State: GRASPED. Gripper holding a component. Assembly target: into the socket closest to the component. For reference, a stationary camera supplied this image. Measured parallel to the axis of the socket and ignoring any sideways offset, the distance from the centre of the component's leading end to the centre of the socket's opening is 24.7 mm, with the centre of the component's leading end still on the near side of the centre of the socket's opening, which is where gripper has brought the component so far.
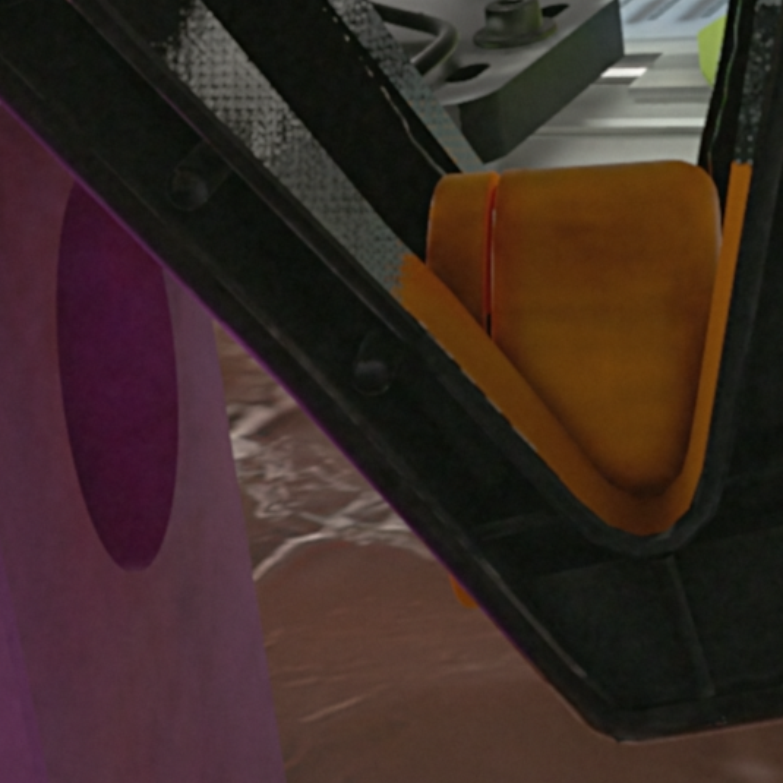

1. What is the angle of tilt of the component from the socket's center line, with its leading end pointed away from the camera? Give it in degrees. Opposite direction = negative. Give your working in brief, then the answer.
If it were straight, the component would be seen about 83° from end-on
It's seen about 83° from end-on
Its back end leans 83 - 83 = 0°
Final answer: 0
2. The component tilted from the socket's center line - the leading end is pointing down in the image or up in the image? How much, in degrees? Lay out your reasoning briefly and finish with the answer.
Leading end at (455, 392)
10 mm back along its center line: (602, 383)
If it were straight, that would be at (602, 380)
The difference has a component of 3.8 px down in the image
At about 14.52 px/mm, that's 3.8 / 14.52 = 0.3 mm
Its back end leans asin(0.3 / 10) = 2° that way, so its leading end points up in the image
Final answer: 2 degrees up
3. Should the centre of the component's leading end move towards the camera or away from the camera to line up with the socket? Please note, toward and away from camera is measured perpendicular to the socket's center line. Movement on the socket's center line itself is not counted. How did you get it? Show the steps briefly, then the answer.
Leading end at (455, 392), socket at (123, 364)
Gap along the axis ≈ 24.7 mm
Pushed straight in, it lands at (119, 420)
Its miss has a component of 8.4 px towards the camera
Scale that way ≈ 3.72 px/mm
Offset = 8.4 / 3.72 = 2.3 mm
Final answer: Away
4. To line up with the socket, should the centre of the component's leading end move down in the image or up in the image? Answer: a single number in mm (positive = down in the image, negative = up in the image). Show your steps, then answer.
Leading end at (455, 392), socket at (123, 364)
Gap along the axis ≈ 24.7 mm
Pushed straight in, it lands at (119, 420)
Its miss has a component of 54.8 px down in the image
Scale that way ≈ 13.28 px/mm
Offset = 54.8 / 13.28 = 4.1 mm
Final answer: -4.1
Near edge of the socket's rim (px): (58, 367)
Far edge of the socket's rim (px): (176, 362)
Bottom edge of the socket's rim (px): (140, 572)
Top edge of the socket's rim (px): (105, 156)
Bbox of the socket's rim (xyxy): [56, 155, 178, 572]
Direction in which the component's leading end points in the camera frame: [-0.94, 0.04, 0.34]
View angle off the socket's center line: 74 degrees
